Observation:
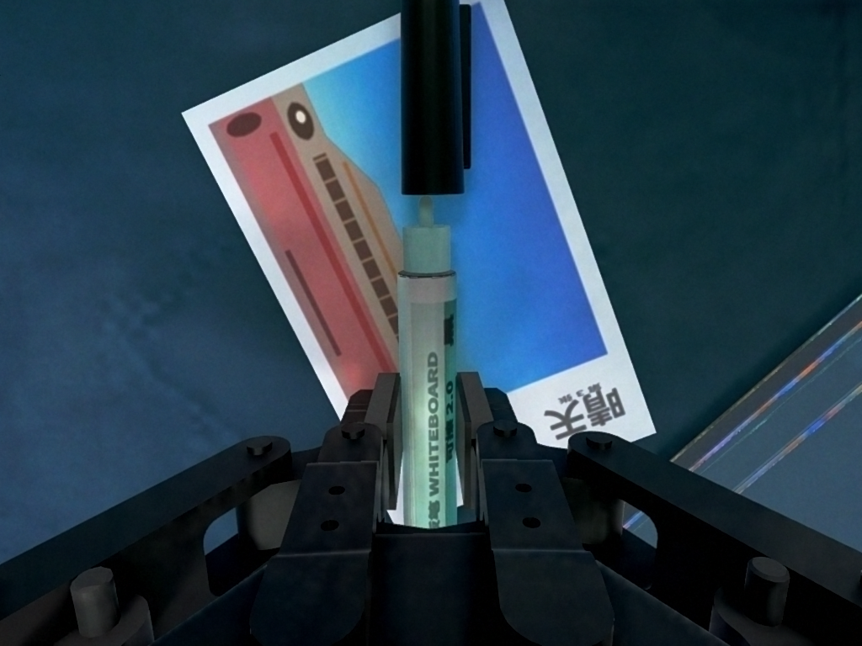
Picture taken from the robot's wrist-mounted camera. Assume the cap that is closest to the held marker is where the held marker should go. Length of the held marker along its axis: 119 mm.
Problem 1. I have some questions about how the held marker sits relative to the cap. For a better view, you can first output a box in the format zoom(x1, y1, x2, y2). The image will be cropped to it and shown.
zoom(360, 170, 550, 360)
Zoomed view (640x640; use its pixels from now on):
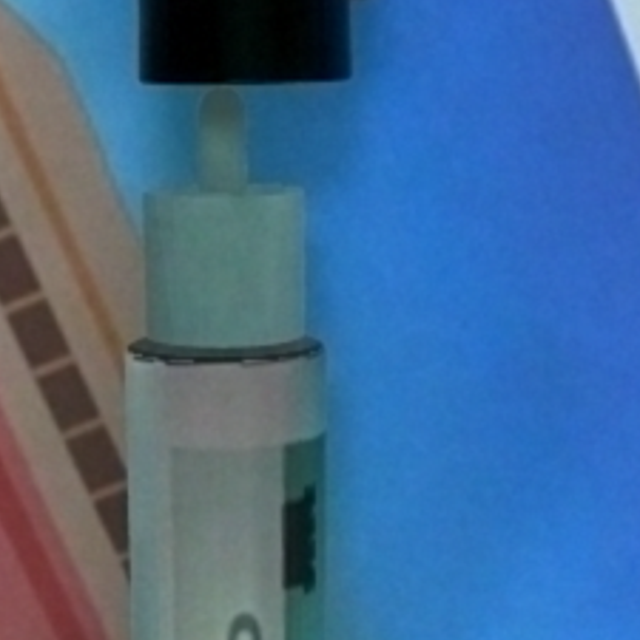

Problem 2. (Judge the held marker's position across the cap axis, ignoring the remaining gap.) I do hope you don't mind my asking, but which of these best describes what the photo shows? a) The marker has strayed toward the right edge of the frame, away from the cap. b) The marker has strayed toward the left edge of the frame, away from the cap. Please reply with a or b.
b

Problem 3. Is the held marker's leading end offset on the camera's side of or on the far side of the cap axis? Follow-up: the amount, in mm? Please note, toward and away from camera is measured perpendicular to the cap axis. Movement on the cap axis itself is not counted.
Hard to tell from this view: probably between 16.0 mm to the camera's side and 13.0 mm to the far side. I'd look again from closer, or from another side.
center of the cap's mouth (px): [245, 81]
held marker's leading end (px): [222, 86]
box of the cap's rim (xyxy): [154, 78, 336, 84]
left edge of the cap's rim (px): [153, 83]
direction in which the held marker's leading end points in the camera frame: [-0.01, -0.97, -0.25]
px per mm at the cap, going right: 13.1

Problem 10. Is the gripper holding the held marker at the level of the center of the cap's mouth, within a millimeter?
yes
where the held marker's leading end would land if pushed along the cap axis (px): [221, 81]
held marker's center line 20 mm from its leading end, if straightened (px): [226, 345]
